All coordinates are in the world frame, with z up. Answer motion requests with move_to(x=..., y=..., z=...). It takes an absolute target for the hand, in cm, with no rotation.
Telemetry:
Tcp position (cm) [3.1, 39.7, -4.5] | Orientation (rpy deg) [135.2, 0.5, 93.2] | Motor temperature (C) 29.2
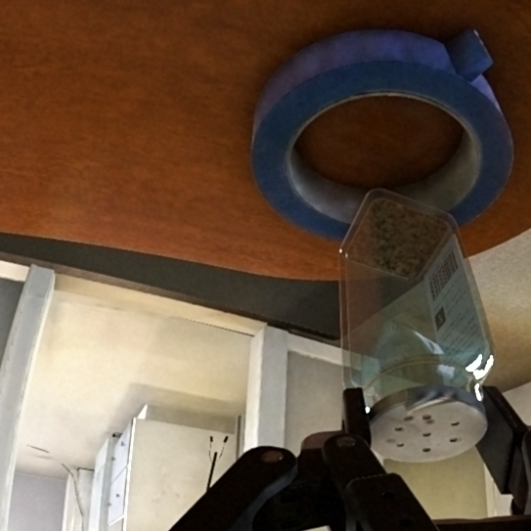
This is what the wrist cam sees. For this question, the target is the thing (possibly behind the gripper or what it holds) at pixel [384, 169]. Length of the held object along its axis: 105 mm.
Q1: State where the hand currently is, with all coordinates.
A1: [3.1, 39.7, -4.5]

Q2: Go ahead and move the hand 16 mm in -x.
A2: move_to(x=1.5, y=39.7, z=-4.5)

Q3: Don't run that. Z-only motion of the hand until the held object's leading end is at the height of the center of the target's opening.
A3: move_to(x=3.1, y=39.7, z=-5.4)
